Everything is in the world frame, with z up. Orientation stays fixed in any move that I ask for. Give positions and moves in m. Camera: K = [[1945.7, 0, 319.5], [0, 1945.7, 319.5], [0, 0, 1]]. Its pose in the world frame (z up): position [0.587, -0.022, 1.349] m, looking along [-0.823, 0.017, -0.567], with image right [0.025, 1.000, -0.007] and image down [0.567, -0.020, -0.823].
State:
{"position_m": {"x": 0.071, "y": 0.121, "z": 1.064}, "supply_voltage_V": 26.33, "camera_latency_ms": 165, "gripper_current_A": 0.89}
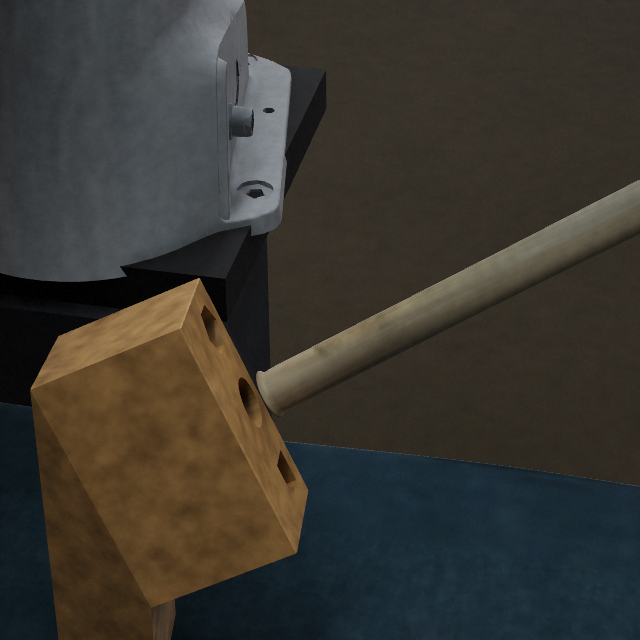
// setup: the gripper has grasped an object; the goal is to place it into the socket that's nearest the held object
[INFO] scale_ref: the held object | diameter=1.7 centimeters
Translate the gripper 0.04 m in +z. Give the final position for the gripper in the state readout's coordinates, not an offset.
{"x": 0.071, "y": 0.121, "z": 1.104}
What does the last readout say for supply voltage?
26.33 V
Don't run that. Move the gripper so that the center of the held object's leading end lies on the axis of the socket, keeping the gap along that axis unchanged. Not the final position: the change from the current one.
{"x": 0.001, "y": 0.000, "z": 0.000}
